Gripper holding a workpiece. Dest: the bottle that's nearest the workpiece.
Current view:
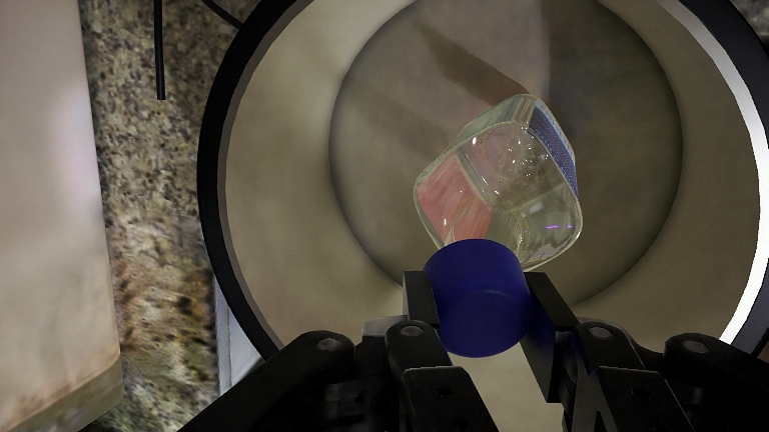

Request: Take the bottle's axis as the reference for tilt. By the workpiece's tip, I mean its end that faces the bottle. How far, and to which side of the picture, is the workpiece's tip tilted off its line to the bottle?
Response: 20° to the left

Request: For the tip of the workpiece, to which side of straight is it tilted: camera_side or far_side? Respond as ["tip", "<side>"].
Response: ["tip", "camera_side"]
